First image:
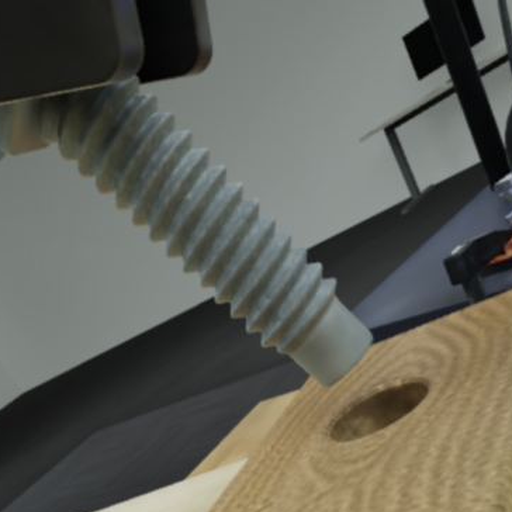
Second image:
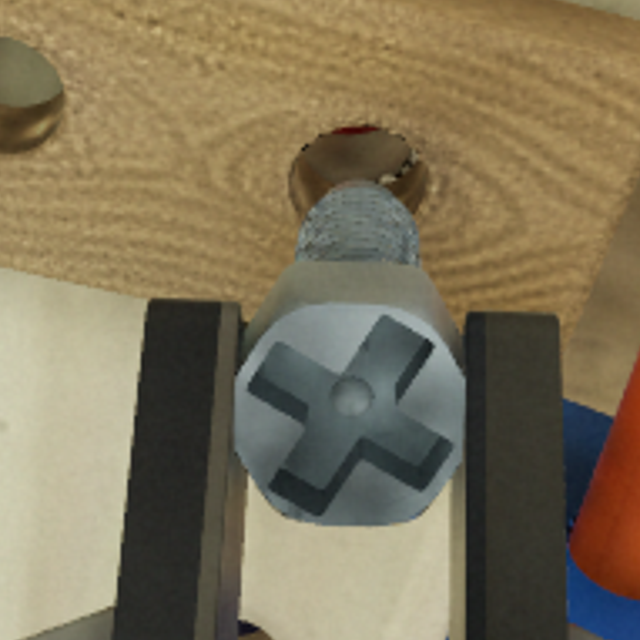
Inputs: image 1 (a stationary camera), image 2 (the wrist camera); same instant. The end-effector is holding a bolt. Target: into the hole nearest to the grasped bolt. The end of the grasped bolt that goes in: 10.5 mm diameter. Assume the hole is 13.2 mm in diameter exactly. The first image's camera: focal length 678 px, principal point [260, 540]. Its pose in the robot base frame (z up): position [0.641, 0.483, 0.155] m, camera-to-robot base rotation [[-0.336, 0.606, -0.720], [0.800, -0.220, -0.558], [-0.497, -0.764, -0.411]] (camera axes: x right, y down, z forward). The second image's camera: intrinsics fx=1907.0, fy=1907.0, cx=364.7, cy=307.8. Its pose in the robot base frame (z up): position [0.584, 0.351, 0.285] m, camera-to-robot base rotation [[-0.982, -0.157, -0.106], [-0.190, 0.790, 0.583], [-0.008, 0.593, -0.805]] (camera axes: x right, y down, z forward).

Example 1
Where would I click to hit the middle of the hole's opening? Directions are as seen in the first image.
[376, 409]
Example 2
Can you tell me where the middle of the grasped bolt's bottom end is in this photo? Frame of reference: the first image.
[349, 363]
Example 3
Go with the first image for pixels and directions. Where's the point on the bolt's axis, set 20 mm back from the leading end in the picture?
[225, 241]
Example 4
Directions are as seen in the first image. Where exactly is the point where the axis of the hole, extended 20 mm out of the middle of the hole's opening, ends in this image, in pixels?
[300, 258]
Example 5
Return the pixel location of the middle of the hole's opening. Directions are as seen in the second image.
[359, 185]
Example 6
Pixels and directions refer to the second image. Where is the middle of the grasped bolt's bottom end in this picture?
[359, 219]
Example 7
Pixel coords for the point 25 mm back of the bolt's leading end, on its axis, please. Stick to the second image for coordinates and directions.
[356, 299]
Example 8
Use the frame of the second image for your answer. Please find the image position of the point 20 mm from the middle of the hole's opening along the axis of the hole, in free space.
[357, 305]
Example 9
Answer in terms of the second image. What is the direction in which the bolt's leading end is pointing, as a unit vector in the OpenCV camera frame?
[0.01, -0.31, 0.95]
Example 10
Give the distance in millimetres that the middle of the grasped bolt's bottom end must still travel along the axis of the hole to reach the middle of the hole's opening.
6.7 mm
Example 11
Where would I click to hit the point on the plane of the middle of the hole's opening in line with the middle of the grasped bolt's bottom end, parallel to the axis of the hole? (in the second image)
[360, 182]
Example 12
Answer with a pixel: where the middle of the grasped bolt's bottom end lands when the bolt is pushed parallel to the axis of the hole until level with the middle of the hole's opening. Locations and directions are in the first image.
[373, 409]
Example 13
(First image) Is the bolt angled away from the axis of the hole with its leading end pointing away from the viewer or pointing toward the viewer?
toward
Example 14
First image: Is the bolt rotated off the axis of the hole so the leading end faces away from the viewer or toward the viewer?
toward
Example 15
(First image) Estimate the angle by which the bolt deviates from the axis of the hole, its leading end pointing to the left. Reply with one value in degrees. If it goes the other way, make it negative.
-17.9
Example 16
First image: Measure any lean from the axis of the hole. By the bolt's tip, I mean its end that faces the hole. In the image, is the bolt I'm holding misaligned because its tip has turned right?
Yes
